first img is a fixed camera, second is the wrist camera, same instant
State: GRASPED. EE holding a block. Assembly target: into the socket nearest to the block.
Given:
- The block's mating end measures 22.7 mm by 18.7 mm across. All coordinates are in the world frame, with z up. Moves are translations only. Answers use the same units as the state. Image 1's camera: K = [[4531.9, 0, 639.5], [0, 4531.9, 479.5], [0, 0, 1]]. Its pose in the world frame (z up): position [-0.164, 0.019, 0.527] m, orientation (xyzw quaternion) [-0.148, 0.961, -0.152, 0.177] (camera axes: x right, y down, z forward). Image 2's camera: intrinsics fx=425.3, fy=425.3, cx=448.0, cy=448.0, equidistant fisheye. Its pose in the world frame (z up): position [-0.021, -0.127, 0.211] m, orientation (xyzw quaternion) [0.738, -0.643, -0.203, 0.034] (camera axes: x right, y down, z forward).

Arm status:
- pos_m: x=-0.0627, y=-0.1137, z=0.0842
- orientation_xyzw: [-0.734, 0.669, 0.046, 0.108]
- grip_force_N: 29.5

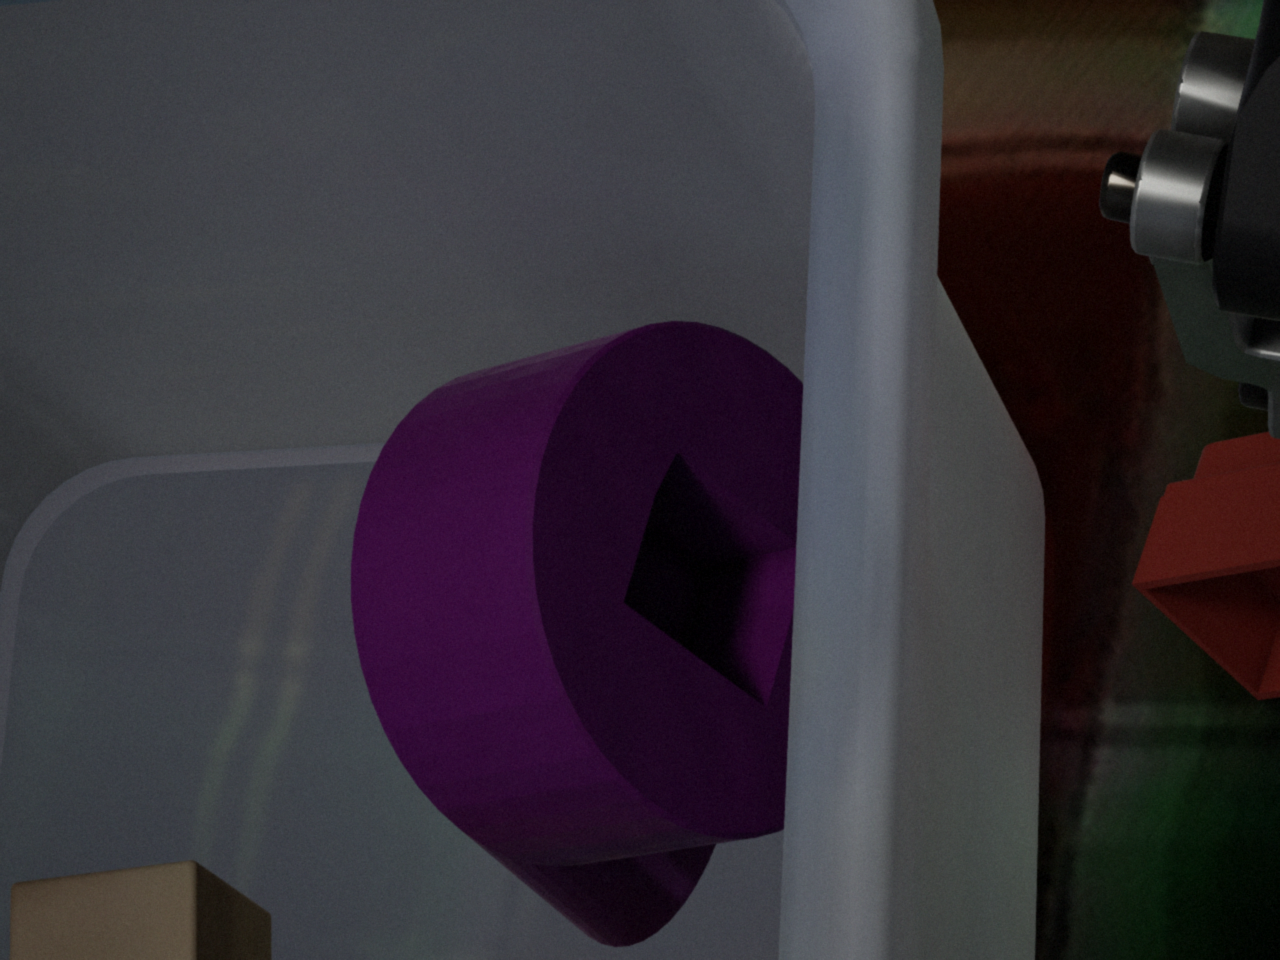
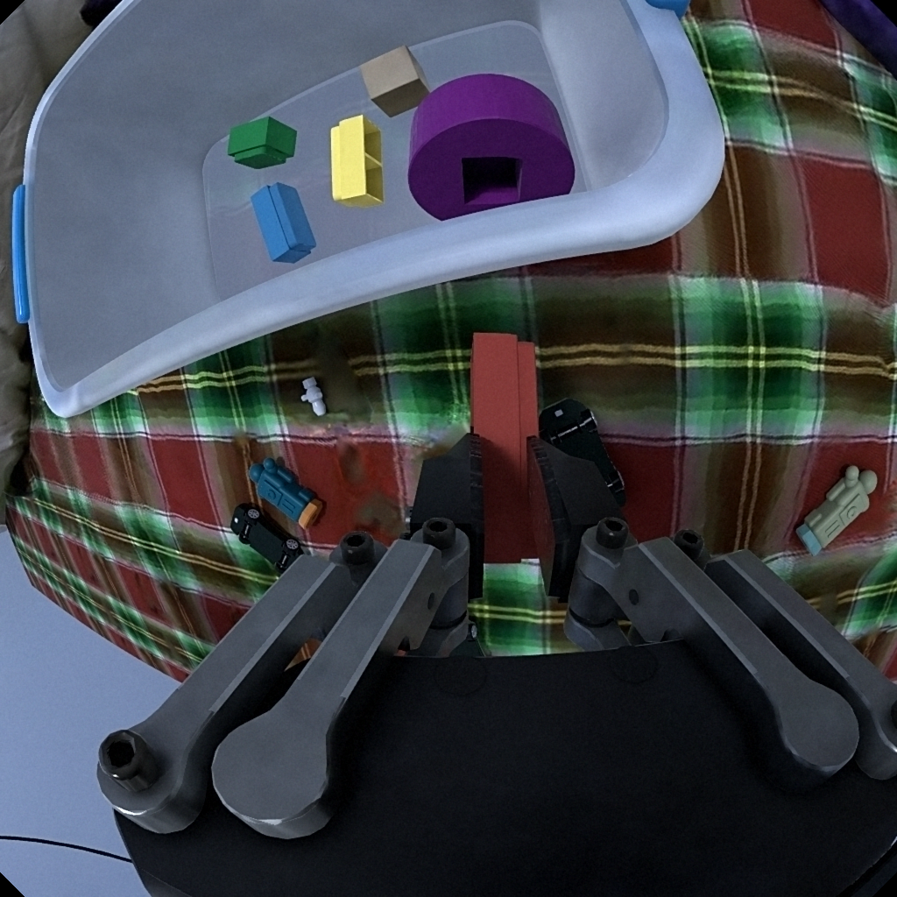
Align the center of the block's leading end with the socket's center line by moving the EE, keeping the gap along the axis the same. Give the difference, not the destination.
x=0.0078, y=-0.0026, z=0.0132

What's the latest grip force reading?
29.5 N
